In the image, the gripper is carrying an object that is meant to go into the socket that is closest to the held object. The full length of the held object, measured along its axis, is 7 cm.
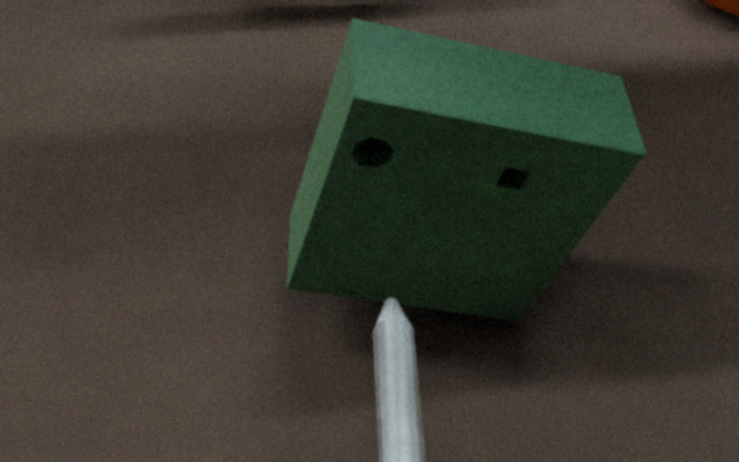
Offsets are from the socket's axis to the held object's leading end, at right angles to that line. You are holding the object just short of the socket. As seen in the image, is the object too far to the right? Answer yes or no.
Yes
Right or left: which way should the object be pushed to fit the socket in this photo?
It should be pushed to the left.
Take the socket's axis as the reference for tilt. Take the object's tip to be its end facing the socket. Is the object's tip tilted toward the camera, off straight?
No.
